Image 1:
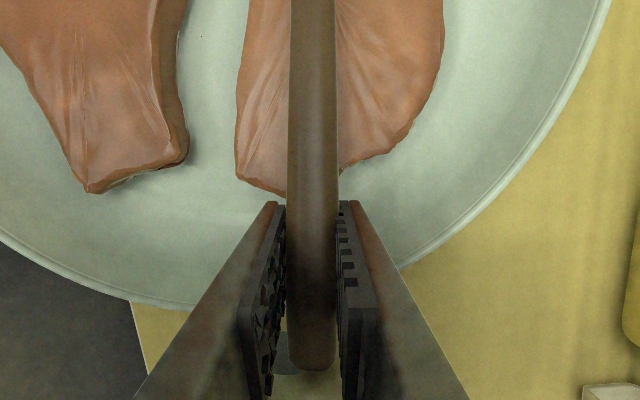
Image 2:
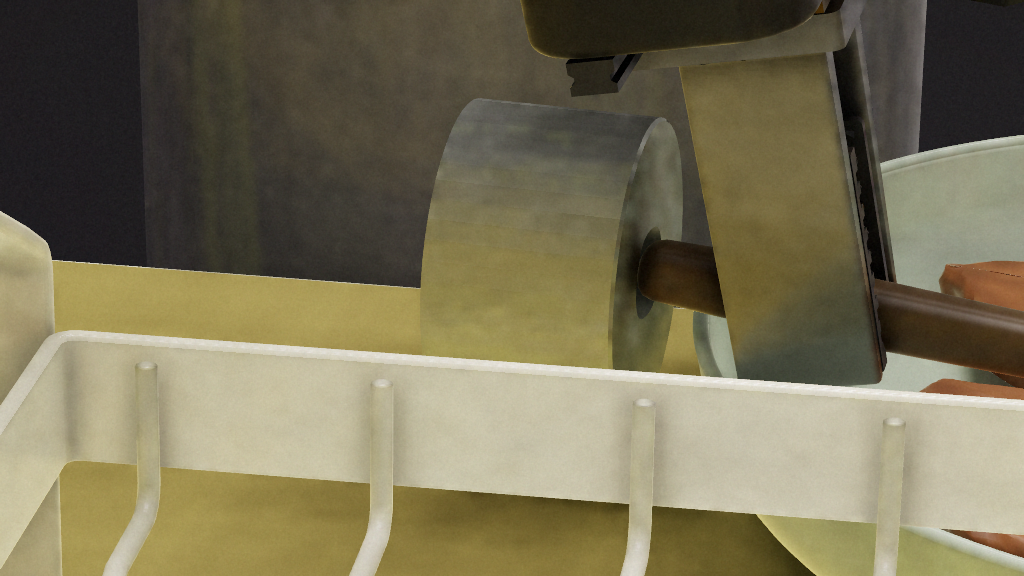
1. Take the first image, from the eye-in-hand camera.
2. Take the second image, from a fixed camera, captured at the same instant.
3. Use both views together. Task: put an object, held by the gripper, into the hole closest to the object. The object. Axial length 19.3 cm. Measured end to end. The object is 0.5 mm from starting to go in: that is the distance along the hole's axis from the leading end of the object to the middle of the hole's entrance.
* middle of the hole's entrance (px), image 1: (284, 350)
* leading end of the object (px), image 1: (312, 363)
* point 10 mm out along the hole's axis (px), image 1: (283, 320)
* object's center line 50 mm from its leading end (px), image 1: (312, 178)
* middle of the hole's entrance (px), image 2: (648, 272)
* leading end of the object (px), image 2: (641, 266)
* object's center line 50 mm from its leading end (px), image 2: (934, 323)
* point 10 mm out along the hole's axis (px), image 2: (706, 279)
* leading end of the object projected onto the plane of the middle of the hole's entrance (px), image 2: (638, 266)
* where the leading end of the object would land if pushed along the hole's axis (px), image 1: (312, 364)

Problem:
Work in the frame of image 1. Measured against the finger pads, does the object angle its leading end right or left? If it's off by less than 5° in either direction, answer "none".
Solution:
none

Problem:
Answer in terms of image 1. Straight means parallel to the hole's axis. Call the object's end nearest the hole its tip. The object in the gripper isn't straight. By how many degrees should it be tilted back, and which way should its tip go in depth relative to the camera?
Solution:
5.2°, tip away from the camera

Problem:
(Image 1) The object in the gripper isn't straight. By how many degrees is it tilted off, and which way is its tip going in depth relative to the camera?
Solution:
5.2°, tip toward the camera

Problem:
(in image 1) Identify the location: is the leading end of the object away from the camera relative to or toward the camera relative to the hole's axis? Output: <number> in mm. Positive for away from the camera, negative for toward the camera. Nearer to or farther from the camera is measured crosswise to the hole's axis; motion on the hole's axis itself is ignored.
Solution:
-5.3

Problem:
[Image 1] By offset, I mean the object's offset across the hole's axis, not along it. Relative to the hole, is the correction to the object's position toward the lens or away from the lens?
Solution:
Away from the lens

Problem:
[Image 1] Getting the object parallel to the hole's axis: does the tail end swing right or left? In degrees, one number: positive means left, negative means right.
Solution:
-0.4

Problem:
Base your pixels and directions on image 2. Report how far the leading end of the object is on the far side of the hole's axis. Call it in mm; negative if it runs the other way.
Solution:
-9.5

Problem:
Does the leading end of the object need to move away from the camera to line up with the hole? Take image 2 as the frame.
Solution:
yes
